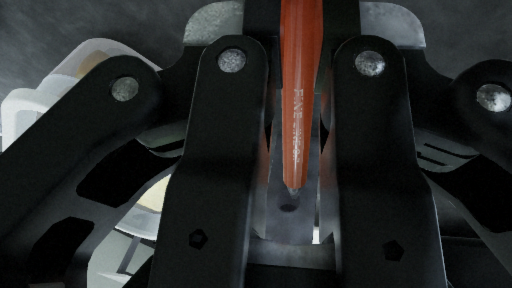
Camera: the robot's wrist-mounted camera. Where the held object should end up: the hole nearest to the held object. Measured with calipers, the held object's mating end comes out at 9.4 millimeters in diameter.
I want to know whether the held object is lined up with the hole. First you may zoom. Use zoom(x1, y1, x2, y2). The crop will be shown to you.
zoom(250, 130, 350, 230)
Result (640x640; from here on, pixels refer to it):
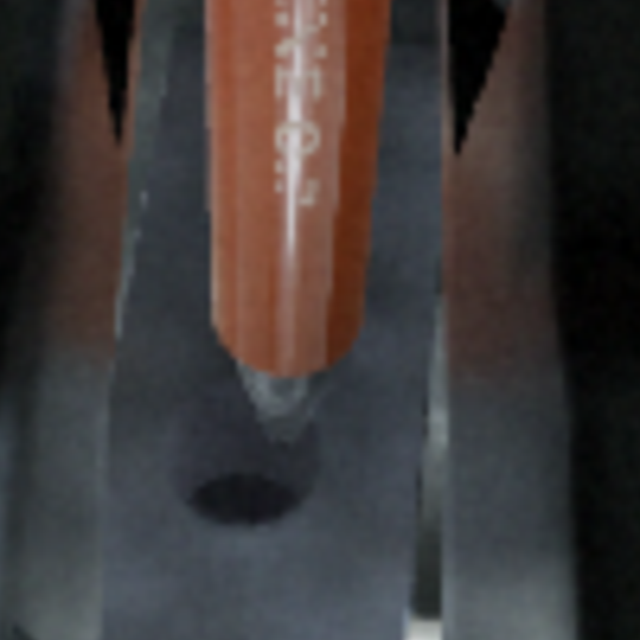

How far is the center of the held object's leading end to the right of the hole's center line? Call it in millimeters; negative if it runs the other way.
4

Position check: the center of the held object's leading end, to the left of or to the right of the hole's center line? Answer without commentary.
right

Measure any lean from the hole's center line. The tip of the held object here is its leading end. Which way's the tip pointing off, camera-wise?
Toward the camera.

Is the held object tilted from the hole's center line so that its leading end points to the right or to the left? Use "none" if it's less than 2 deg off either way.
none

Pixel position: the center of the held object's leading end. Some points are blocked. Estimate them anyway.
x=282, y=446

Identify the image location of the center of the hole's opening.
x=241, y=450

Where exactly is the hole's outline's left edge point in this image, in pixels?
x=160, y=449

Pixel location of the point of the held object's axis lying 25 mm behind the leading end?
x=287, y=296

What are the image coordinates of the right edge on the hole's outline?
x=322, y=452

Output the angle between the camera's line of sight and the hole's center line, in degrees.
24 deg

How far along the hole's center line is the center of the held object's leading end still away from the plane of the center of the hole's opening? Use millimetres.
1 mm

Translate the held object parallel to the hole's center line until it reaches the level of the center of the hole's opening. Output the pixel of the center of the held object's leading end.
x=282, y=451
